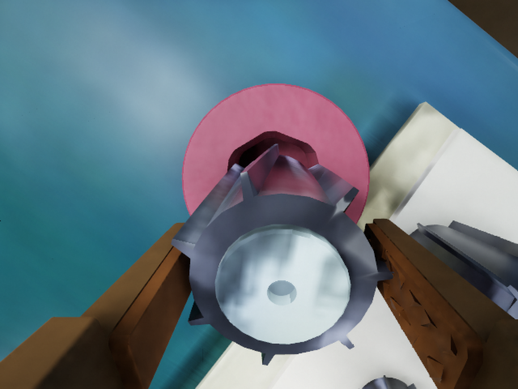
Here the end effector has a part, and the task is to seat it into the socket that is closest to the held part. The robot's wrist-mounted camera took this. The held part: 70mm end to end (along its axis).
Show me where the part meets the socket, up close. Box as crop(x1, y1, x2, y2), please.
crop(120, 50, 390, 320)
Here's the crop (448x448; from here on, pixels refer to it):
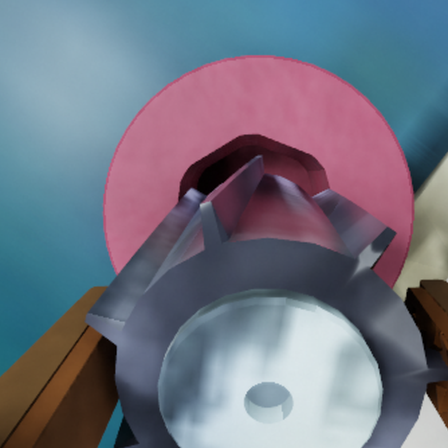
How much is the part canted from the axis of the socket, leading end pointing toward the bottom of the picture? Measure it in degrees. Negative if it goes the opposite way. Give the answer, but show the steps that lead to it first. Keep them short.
Leading end at (258, 240)
50 mm back along its center line: (263, 322)
If it were straight, that would be at (262, 288)
The difference has a component of 34.3 px toward the bottom of the picture
At about 5.67 px/mm, that's 34.3 / 5.67 = 6.0 mm
Its rear end leans asin(6.0 / 50) = 7° that way, so its leading end points toward the top of the picture
Final answer: -7
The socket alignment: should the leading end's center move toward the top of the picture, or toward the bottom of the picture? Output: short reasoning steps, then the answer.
Leading end at (258, 240), socket at (254, 220)
Gap along the axis ≈ 2.5 mm
Pushed straight in, it lands at (257, 238)
Its miss has a component of 18.2 px toward the bottom of the picture
Scale that way ≈ 3.28 px/mm
Offset = 18.2 / 3.28 = 5.5 mm
Final answer: Up
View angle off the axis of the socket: 6 degrees
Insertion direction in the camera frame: [0.06, -0.16, 0.99]
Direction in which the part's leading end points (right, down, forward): [0.05, -0.28, 0.96]
